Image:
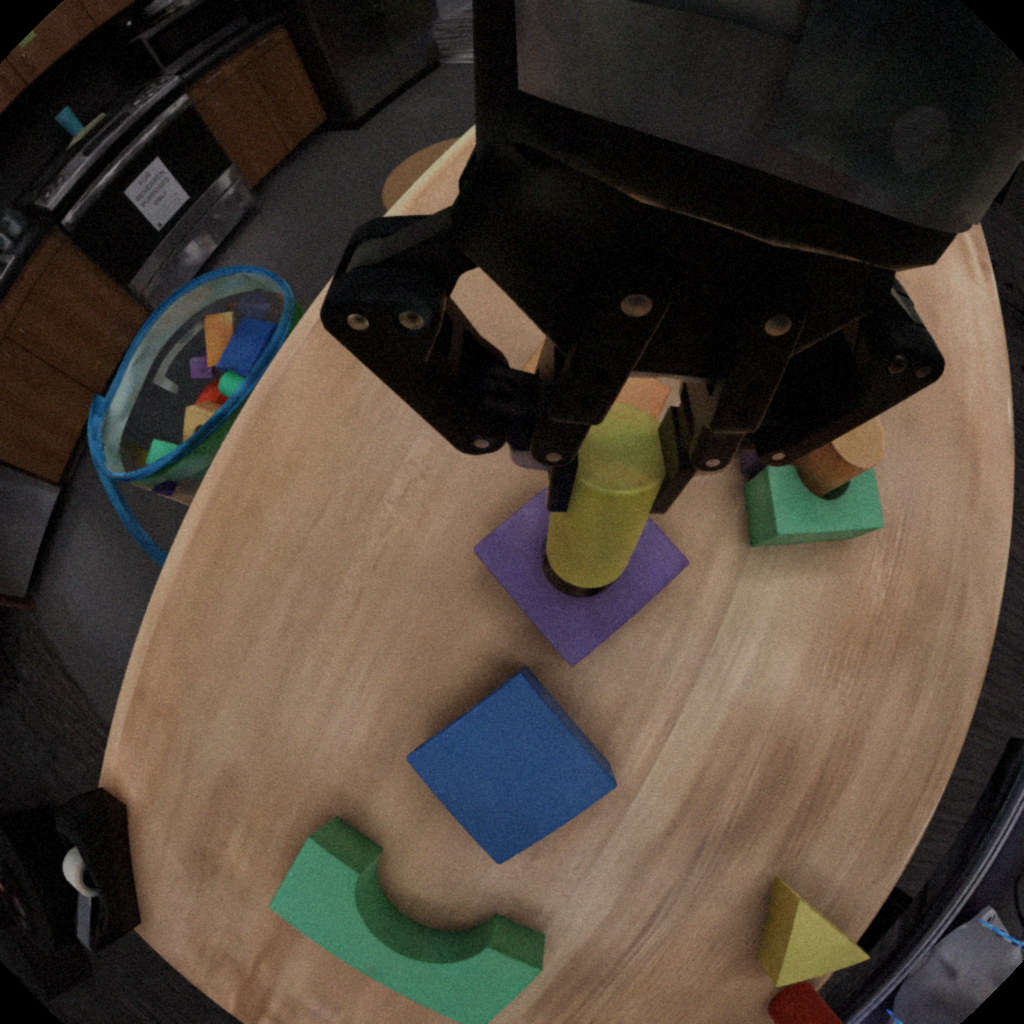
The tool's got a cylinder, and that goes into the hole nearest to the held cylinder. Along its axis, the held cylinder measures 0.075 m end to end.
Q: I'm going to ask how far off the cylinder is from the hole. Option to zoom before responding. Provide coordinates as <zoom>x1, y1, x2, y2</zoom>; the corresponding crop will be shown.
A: <zoom>480, 410, 700, 630</zoom>
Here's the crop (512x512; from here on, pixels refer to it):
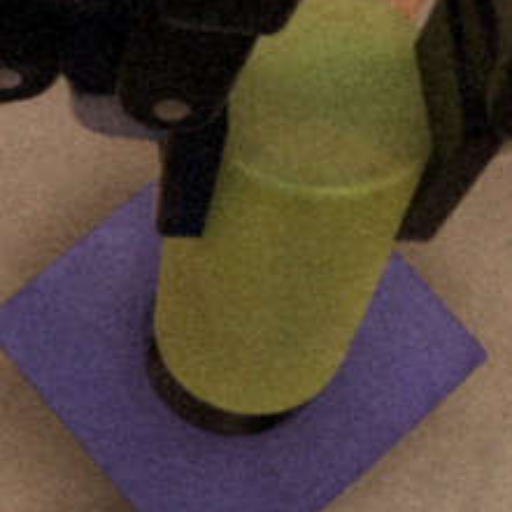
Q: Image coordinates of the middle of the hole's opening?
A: (236, 340)
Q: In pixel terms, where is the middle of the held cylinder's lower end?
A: (251, 325)
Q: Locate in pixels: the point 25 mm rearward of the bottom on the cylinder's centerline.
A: (269, 261)
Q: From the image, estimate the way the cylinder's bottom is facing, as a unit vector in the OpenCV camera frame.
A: [0.01, 0.52, 0.85]
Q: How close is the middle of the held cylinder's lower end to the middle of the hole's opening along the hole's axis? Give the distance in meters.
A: Hard to tell when looking along the axis: probably 0.0000 to 0.0220 m. A side view would settle it.
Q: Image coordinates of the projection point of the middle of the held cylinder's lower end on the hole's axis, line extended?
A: (238, 333)
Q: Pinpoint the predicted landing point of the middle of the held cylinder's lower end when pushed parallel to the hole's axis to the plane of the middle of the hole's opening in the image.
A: (248, 333)
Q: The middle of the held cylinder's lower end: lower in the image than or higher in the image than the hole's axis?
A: Higher
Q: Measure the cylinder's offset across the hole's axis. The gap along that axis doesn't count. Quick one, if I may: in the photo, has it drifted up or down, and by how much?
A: Up, 1.4 mm
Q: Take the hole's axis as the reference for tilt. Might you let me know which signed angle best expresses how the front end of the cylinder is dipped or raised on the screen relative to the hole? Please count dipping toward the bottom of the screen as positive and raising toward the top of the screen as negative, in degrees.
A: +18°
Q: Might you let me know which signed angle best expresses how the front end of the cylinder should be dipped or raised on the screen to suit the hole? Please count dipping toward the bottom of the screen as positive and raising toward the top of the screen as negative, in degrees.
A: -18°
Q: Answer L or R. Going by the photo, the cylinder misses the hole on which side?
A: R
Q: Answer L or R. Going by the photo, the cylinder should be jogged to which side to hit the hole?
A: L
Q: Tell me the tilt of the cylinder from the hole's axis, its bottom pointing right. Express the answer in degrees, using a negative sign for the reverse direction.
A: -5
